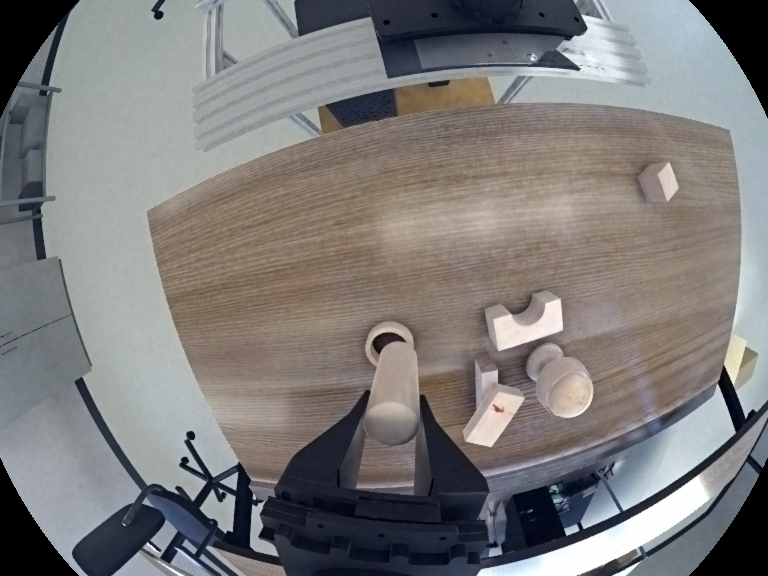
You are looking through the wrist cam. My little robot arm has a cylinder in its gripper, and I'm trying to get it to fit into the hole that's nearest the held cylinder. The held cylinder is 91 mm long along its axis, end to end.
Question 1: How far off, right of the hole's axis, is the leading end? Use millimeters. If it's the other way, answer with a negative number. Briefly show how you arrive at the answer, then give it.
Leading end at (398, 358), hole at (389, 349)
Gap along the axis ≈ 15.4 mm
Pushed straight in, it lands at (399, 350)
Its miss has a component of 10.0 px right
Scale that way ≈ 1.16 px/mm
Offset = 10.0 / 1.16 = 8.6 mm
=> 8.6
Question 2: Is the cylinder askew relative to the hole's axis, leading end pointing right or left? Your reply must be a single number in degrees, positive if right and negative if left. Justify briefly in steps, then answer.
Leading end at (398, 358)
50 mm back along its center line: (395, 388)
If it were straight, that would be at (394, 393)
The difference has a component of 0.2 px right
At about 1.53 px/mm, that's 0.2 / 1.53 = 0.1 mm
Its back end leans asin(0.1 / 50) = 0° that way
=> 0
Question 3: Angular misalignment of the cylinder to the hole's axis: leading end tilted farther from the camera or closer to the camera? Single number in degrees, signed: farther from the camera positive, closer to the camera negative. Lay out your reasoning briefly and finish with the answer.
Leading end at (398, 358)
50 mm back along its center line: (395, 388)
If it were straight, that would be at (394, 393)
The difference has a component of 4.9 px closer to the camera
At about 1.24 px/mm, that's 4.9 / 1.24 = 4.0 mm
Its back end leans asin(4.0 / 50) = 5° that way, so its leading end points farther from the camera
=> 5
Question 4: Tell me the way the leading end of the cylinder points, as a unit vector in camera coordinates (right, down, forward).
[0.08, -0.16, 0.98]
